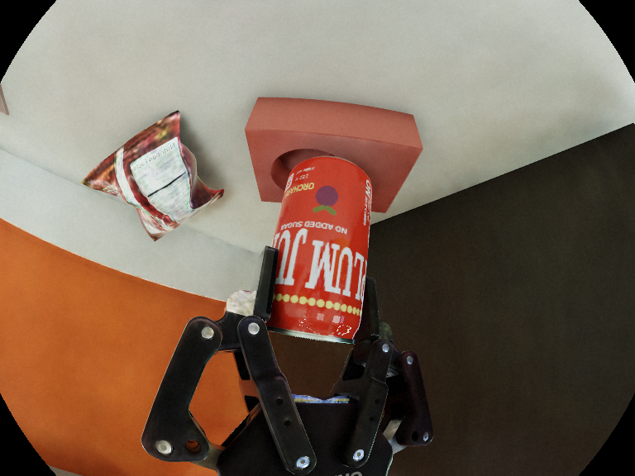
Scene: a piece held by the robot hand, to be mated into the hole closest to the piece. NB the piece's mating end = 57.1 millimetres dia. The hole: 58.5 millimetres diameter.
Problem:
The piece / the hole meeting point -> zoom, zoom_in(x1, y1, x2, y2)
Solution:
zoom_in(110, 70, 440, 400)
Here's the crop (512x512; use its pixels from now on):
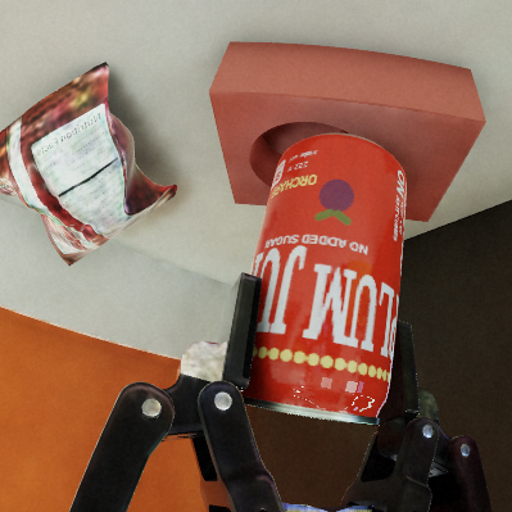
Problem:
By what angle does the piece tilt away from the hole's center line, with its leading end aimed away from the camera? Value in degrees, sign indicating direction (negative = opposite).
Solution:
-1
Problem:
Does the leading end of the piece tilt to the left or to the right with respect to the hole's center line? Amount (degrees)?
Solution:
right, 5°
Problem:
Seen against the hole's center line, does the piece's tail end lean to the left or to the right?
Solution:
left
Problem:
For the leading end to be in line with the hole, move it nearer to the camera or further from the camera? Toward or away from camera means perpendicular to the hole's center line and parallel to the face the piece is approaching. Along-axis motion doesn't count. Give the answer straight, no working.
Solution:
further
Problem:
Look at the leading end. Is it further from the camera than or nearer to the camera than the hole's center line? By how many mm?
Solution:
nearer, 8.5 mm
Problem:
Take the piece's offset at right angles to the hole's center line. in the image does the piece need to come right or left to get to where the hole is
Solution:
left
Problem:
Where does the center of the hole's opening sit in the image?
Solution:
(310, 165)
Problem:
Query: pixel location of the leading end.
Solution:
(343, 168)
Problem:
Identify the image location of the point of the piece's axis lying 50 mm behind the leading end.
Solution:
(326, 272)
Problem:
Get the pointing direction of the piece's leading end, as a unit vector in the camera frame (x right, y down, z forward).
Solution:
[0.15, -0.91, 0.39]
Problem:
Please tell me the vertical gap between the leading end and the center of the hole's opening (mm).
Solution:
7.1 mm
